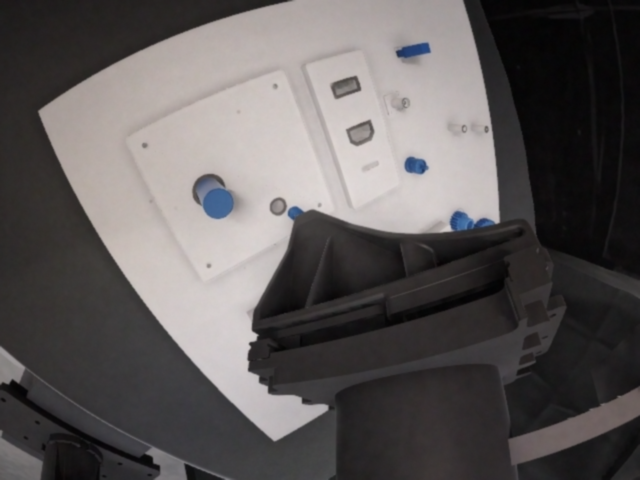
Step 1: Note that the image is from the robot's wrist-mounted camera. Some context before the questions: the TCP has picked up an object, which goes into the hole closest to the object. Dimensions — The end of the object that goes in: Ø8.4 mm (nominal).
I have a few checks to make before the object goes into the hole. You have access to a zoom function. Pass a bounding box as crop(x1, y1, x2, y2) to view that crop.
crop(230, 140, 330, 240)
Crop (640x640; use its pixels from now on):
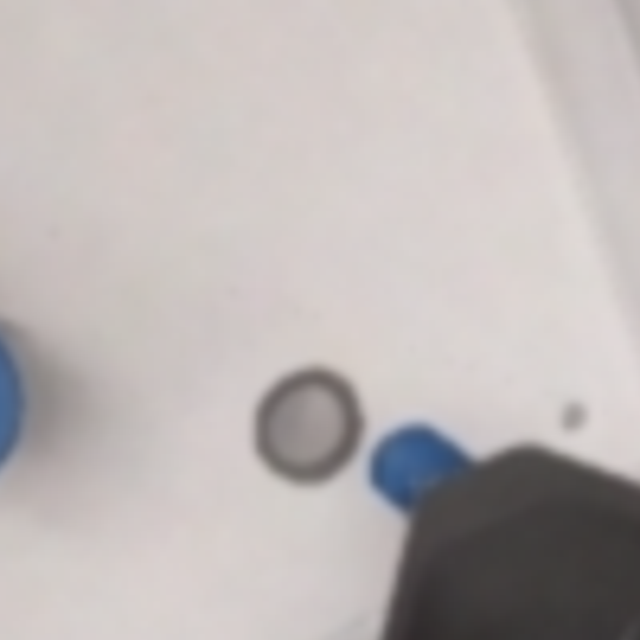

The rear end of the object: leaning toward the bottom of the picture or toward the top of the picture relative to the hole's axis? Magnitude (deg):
Can't tell exactly from this view: probably between 20° up and 16° down. A closer look or another angle would help.

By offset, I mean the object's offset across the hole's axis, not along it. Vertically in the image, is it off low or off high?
High

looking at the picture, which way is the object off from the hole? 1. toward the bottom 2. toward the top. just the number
2

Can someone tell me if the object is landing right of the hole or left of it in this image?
It's landing right of it.

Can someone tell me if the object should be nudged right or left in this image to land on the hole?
It should be nudged left.

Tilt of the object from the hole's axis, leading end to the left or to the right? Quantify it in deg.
Can't tell exactly from this view: probably between 33° left and 3° right. I'd look again from closer, or from another side.

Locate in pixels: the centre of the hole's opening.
(309, 426)

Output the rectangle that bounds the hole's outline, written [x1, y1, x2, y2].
[270, 386, 347, 466]

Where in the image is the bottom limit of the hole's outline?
(310, 466)

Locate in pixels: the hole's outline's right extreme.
(347, 421)

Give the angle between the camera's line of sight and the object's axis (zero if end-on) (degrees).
34°

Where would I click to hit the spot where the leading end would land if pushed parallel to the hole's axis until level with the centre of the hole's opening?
(325, 410)

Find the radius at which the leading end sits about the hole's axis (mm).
3 mm

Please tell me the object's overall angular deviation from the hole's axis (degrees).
9°
